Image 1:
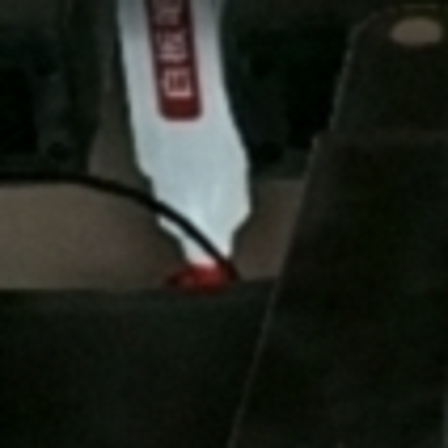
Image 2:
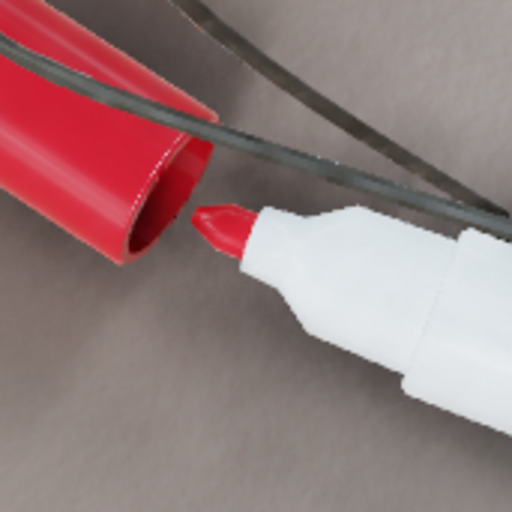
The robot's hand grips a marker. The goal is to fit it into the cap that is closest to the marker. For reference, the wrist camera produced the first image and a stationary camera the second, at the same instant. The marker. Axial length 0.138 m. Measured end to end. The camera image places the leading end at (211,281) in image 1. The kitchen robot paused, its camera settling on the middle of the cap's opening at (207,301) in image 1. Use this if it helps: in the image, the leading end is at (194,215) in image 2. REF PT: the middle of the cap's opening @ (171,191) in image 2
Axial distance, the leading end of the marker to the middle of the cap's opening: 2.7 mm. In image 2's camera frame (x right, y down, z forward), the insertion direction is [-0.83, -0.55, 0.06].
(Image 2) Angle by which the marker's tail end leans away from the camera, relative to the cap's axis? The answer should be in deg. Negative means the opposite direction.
+2
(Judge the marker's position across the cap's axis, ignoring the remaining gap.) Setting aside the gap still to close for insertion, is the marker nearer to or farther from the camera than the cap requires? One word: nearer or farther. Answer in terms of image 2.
farther
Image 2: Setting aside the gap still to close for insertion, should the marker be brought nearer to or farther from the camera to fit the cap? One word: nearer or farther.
nearer
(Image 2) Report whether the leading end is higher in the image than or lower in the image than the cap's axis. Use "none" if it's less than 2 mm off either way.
none
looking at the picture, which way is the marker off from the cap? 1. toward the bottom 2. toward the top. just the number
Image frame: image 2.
1
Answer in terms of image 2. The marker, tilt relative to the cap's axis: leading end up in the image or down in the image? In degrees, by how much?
down, 12 deg
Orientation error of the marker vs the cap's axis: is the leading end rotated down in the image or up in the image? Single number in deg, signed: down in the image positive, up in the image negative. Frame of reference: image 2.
+12
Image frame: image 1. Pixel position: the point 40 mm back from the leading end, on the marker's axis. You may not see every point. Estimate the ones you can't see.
(186,62)
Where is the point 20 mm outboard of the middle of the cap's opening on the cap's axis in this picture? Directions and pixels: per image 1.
(225,199)
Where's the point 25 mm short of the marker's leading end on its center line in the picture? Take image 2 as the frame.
(441,312)
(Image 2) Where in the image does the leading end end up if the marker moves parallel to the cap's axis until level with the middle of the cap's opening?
(171,199)
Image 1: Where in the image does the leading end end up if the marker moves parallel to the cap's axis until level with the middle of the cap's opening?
(209,294)
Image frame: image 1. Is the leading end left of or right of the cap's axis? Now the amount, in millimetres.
0 mm
